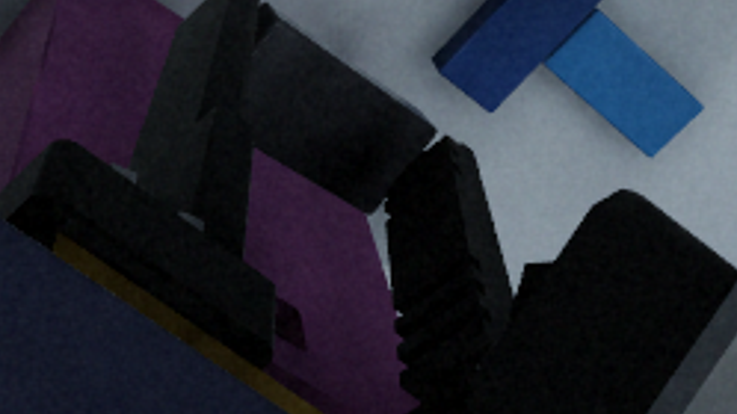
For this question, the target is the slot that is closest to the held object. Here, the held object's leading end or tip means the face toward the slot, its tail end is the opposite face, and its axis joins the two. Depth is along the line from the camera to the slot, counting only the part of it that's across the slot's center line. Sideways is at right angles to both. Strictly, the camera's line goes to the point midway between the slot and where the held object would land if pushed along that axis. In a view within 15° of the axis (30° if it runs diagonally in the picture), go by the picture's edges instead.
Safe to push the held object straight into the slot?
No. Swing the held object's tail end 8.9 degrees towards the camera, pivoting on its leading end. Roll it 13.5 degrees clockwise, as seen from its tail end. Move the held object 15 mm towards the camera. Then push it straight in.
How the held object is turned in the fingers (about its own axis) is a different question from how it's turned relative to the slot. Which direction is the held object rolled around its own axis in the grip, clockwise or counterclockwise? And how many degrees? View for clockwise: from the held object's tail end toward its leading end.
15.4 degrees counterclockwise
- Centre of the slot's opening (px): [192, 265]
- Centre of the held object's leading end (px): [282, 158]
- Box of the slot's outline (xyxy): [71, 176, 308, 354]
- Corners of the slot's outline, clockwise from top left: [77, 176], [299, 310], [308, 354], [71, 215]
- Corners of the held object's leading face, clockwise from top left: [186, 91], [353, 193], [371, 219], [199, 116]
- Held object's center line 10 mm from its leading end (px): [320, 112]
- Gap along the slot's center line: 16 mm
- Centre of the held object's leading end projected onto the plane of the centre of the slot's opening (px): [224, 227]
